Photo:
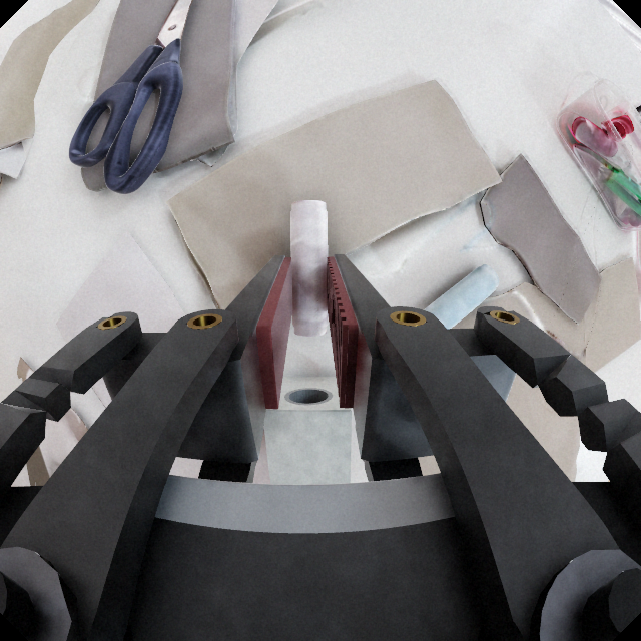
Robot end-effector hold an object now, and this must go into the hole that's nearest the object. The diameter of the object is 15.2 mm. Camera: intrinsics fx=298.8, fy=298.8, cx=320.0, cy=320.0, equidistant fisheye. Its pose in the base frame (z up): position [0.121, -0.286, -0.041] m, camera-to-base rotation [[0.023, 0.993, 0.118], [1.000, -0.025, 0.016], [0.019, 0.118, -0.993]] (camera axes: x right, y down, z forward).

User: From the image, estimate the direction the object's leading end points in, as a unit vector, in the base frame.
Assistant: [1.00, -0.01, -0.08]
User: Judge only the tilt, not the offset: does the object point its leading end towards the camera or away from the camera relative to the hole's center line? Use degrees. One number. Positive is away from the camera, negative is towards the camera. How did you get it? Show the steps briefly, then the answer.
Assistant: If it were straight, the object would be seen about 81° from end-on
It's seen about 77° from end-on
Its back end leans 81 - 77 = 4° towards the camera, so its leading end points away from the camera
Answer: 4
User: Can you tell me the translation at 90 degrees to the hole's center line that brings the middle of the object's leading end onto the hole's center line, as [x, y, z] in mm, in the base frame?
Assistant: [0.0, -1.5, 5.3]
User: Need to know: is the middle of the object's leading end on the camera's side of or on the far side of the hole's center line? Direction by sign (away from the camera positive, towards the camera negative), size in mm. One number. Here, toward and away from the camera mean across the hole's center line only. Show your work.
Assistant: Leading end at [310, 332], hole at [308, 395]
Gap along the axis ≈ 26.7 mm
Pushed straight in, it lands at [312, 391]
Its miss has a component of 4.2 px away from the camera
Scale that way ≈ 0.8 px/mm
Offset = 4.2 / 0.8 = 5.2 mm
Answer: 5.2
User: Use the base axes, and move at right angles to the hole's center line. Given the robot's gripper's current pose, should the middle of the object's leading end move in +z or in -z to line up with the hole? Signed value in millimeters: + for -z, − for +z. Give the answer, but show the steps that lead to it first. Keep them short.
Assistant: Move right ≈ -1.7 mm, along [0.00, 1.00, -0.03]
Move away from the camera ≈ -5.3 mm, along [0.00, -0.03, -1.00]
z: -1.7 × -0.03 + -5.3 × -1.0 = 5.4 mm
Answer: -5.4
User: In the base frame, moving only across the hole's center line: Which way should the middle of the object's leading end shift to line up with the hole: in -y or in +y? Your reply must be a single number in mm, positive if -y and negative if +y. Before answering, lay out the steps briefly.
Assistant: Move right ≈ -1.7 mm, along [0.00, 1.00, -0.03]
Move away from the camera ≈ -5.3 mm, along [0.00, -0.03, -1.00]
y: -1.7 × 1.0 + -5.3 × -0.03 = -1.5 mm
Answer: 1.5
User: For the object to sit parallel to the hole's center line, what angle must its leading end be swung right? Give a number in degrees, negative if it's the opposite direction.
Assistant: 1
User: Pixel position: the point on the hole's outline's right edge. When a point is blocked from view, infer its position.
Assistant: [328, 395]
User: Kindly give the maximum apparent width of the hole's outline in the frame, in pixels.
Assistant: 39
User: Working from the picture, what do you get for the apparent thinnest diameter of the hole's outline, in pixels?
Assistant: 14
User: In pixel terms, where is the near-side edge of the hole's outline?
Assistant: [308, 403]
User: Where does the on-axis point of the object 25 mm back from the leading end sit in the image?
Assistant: [309, 273]
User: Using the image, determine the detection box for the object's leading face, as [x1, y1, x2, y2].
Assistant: [294, 329, 326, 336]
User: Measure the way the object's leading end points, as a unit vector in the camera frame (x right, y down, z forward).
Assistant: [0.01, 0.98, 0.19]
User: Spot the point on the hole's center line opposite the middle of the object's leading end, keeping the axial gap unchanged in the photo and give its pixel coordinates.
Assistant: [306, 334]
